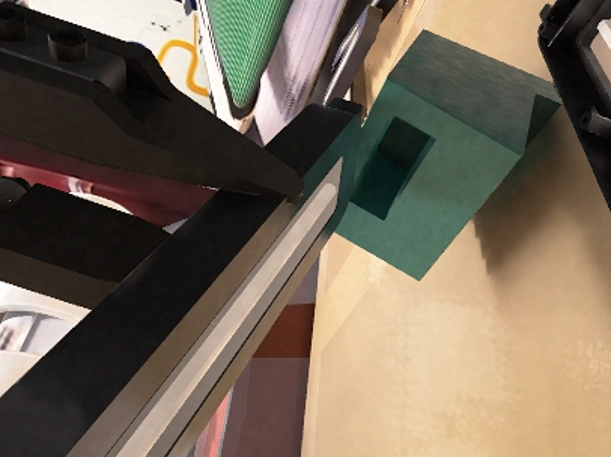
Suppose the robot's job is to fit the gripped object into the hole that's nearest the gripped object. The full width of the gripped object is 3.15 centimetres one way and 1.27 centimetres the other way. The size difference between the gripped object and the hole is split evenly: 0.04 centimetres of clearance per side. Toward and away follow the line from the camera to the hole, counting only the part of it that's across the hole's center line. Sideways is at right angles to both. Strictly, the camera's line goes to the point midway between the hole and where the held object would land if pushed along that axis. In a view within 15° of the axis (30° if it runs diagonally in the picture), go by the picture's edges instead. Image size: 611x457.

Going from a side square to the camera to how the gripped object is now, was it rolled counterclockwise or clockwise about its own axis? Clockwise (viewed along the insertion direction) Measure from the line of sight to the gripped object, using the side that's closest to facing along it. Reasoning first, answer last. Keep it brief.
Across its leading end, its midline runs from (329, 136) to (358, 145)
Square to the camera, that would run from (332, 130) to (356, 151)
So it's rolled about 28° counterclockwise
Answer: Counterclockwise
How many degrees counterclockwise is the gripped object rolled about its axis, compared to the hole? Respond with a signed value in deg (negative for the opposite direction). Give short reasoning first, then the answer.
Across its leading end, its midline runs from (329, 136) to (358, 145)
Matched to the hole, that would run from (330, 132) to (357, 148)
So it's rolled about 17° counterclockwise
Answer: 17
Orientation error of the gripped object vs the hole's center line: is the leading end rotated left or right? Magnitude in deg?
1° right
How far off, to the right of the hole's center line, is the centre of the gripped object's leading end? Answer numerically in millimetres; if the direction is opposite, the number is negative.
-14.6
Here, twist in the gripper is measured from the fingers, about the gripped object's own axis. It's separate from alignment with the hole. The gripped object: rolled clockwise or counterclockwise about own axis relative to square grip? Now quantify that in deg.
11° counterclockwise
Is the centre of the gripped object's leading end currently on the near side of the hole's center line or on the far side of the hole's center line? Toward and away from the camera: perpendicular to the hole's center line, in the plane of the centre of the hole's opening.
Near side
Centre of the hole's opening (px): (387, 171)
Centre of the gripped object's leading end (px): (344, 140)
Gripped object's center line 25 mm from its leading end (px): (306, 186)
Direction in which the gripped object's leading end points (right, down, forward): [0.37, -0.58, 0.73]
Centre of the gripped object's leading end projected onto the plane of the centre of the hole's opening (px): (347, 136)
